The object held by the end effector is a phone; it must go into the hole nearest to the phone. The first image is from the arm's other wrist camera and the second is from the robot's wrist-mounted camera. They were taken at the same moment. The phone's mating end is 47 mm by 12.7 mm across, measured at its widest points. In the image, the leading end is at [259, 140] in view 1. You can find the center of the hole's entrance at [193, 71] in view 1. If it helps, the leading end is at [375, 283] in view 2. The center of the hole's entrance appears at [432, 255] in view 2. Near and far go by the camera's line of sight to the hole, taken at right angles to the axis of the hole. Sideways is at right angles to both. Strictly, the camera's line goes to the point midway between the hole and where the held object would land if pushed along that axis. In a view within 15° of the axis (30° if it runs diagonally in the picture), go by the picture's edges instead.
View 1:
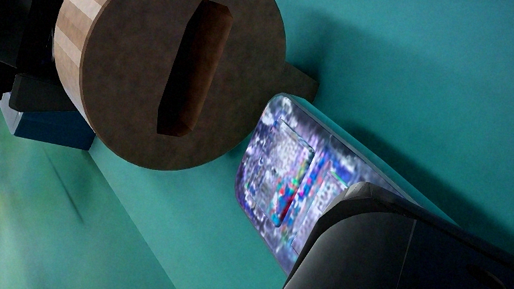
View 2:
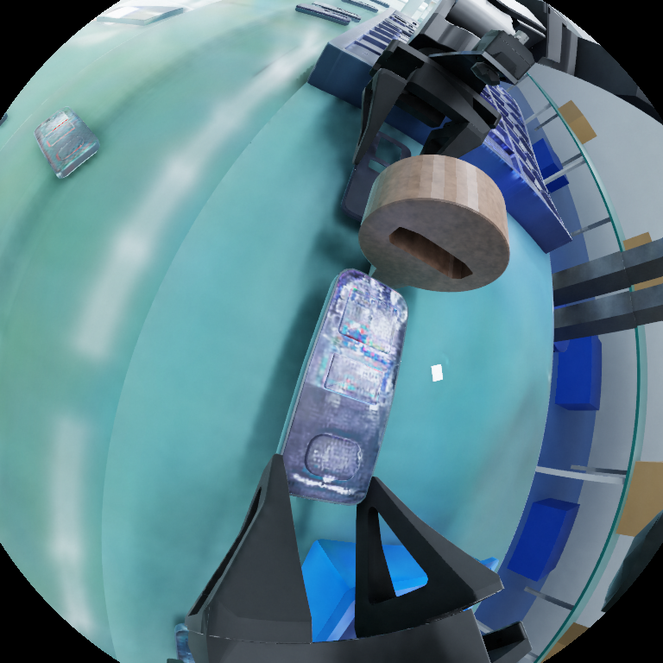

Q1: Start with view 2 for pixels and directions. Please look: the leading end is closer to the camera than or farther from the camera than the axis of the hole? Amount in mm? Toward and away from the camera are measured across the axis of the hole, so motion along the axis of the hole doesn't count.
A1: 16 mm farther
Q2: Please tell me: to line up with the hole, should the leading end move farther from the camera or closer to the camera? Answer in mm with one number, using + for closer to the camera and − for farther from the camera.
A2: 16
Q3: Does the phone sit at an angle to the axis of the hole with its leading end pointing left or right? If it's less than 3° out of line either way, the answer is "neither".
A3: neither
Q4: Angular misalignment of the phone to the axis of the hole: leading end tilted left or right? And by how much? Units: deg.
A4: 0.9° left
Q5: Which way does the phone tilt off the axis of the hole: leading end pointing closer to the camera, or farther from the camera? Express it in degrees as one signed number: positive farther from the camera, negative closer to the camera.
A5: 7.4
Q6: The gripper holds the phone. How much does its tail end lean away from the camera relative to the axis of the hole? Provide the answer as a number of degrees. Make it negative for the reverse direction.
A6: -7.4
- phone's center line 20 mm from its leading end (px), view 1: [282, 165]
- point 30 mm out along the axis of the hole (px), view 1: [233, 102]
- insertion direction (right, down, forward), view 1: [-0.52, -0.43, 0.74]
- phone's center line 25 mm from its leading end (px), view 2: [365, 321]
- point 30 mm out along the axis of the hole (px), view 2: [425, 306]
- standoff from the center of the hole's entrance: 15 mm
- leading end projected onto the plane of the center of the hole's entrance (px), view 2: [380, 261]
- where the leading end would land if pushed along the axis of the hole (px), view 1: [239, 124]
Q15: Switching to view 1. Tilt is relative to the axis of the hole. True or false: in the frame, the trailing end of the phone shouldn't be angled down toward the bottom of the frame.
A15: True
